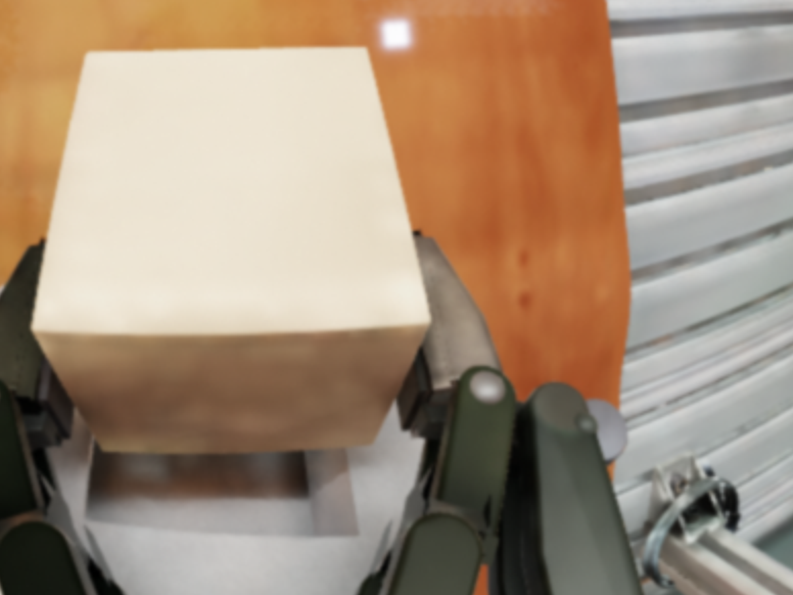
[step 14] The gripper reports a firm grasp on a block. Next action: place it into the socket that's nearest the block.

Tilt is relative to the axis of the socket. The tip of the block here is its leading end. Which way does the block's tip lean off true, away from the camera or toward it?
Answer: Away
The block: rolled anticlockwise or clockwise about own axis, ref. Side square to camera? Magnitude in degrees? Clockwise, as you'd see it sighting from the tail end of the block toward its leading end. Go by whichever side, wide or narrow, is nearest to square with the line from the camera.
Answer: Clockwise, 0.6 degrees
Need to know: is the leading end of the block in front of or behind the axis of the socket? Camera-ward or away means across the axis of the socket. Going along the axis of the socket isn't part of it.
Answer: Behind
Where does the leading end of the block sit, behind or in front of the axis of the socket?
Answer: Behind
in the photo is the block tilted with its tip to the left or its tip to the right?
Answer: right
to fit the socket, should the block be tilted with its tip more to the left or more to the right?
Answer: left
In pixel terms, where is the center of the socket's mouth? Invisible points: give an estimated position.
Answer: [222, 413]
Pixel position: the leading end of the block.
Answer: [234, 327]
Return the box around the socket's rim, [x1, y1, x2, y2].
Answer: [82, 299, 359, 536]
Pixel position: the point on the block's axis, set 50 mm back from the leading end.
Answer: [229, 197]
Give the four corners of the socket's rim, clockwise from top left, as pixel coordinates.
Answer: [111, 299], [325, 325], [359, 536], [82, 520]
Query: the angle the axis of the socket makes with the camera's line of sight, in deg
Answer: 34.4 degrees
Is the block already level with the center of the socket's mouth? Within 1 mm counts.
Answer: No
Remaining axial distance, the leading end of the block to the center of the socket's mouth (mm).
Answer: 18 mm
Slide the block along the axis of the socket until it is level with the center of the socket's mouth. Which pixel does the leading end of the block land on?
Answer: [219, 371]
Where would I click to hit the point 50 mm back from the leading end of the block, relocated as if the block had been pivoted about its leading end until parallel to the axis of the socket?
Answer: [285, 160]
